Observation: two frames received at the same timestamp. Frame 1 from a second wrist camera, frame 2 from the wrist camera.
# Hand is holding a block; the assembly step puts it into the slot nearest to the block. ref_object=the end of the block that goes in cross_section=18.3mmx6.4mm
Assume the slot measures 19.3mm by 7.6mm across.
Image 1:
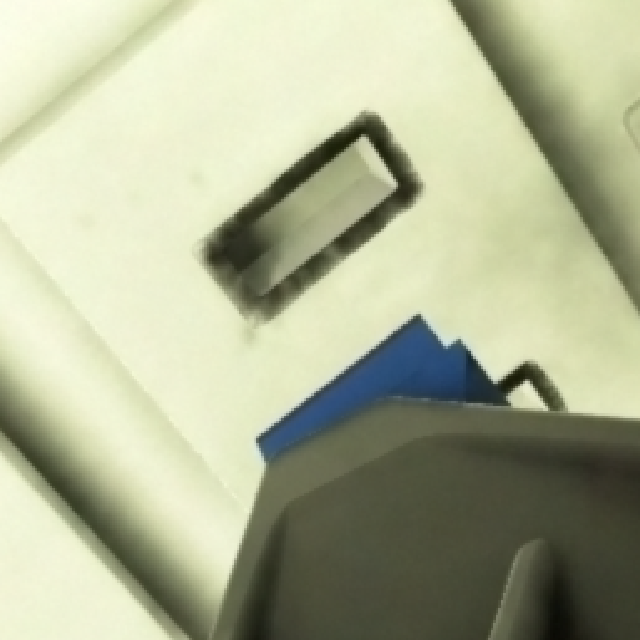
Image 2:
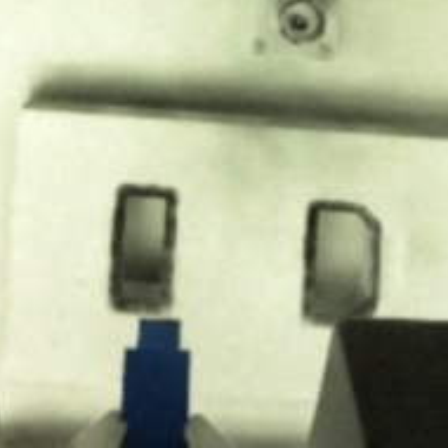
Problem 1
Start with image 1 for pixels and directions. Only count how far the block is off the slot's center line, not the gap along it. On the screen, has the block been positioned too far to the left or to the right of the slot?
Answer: It has been positioned too far to the left.

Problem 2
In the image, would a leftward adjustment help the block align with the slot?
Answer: No

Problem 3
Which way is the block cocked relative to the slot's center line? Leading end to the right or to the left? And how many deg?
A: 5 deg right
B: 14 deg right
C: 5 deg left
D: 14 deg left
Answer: A

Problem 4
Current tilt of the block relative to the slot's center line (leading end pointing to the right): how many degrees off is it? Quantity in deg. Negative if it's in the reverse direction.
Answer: 5

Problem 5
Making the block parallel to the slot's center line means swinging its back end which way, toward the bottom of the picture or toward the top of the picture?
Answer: Up

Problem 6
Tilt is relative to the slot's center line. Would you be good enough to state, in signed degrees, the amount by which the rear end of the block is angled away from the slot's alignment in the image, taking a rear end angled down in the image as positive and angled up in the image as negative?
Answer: +4°

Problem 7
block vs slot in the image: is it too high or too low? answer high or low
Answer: low

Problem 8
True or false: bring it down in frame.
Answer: False

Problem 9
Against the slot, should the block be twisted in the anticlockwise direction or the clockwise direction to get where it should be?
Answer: clockwise

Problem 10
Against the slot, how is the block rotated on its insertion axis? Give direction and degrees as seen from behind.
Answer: Anticlockwise 3°

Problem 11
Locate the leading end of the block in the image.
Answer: [356, 401]

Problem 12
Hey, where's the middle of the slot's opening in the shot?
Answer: [311, 218]

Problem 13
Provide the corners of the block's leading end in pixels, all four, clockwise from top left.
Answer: [254, 439], [418, 312], [458, 363], [296, 485]

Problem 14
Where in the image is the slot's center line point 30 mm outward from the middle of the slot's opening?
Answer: [415, 298]

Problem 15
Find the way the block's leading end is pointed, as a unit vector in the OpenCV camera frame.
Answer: [-0.14, -0.46, 0.88]

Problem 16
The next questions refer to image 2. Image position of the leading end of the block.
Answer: [159, 375]

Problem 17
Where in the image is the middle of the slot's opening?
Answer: [142, 249]

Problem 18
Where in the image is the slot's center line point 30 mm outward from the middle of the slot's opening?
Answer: [134, 312]

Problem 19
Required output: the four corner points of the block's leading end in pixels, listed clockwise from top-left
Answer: [139, 318], [180, 319], [178, 431], [137, 430]

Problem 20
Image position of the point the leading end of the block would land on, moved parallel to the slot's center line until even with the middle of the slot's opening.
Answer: [163, 302]

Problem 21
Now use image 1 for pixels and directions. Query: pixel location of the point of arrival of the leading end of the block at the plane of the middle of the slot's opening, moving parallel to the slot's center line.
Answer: [265, 306]

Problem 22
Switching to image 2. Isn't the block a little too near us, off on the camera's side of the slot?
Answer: No
